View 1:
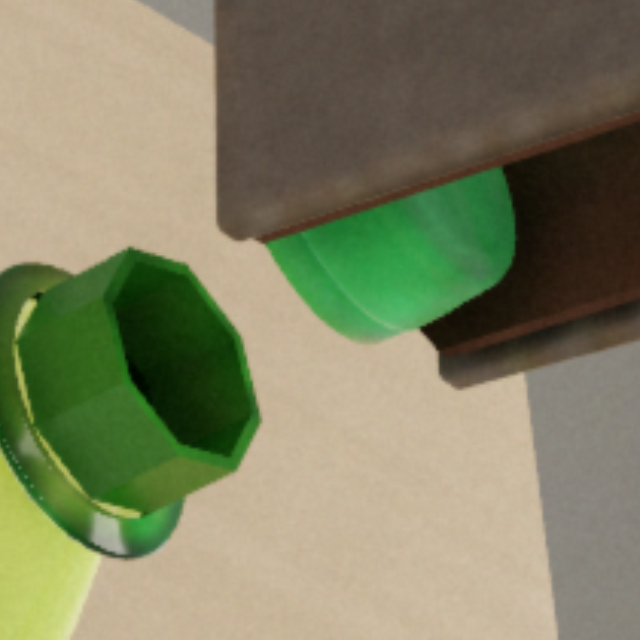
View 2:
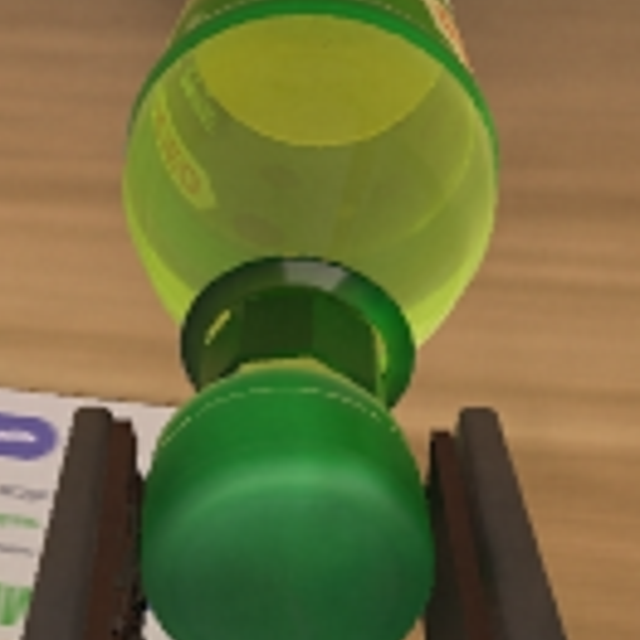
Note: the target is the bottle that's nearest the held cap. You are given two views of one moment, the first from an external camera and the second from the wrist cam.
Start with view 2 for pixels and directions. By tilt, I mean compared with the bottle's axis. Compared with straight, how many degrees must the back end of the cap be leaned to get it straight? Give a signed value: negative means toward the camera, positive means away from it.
+5°
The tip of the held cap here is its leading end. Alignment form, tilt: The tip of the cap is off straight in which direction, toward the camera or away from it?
The tip is off straight by 5° away from the camera.
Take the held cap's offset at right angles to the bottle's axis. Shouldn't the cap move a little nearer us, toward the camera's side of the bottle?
No
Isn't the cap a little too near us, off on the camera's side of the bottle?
Yes
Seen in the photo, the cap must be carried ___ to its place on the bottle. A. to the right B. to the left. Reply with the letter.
A
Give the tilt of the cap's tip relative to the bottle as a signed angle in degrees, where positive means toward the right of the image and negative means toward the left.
-5°
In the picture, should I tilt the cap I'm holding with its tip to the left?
No
